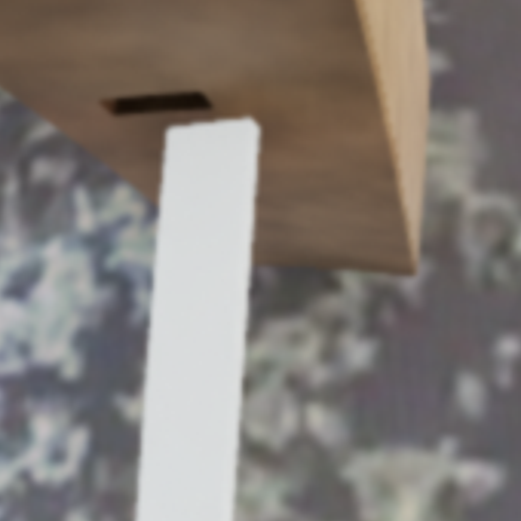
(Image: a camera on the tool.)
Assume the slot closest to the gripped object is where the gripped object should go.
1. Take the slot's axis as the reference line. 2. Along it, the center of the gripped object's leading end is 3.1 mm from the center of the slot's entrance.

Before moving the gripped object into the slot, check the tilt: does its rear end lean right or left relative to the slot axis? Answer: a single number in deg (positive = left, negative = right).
0
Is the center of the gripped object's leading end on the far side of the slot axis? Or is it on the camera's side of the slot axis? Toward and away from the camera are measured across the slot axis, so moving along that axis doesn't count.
camera's side
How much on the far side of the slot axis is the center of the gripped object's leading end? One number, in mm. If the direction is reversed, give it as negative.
-2.5
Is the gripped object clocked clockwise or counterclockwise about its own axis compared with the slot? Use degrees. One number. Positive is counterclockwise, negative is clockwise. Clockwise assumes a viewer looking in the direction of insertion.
6
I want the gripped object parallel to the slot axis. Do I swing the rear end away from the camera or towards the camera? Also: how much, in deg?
away, 8 degrees
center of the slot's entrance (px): (155,103)
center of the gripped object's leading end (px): (213,126)
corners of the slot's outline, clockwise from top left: (96,100), (201,91), (214,108), (113,116)
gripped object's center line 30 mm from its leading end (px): (187,464)
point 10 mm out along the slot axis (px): (146,204)
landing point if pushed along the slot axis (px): (215,96)
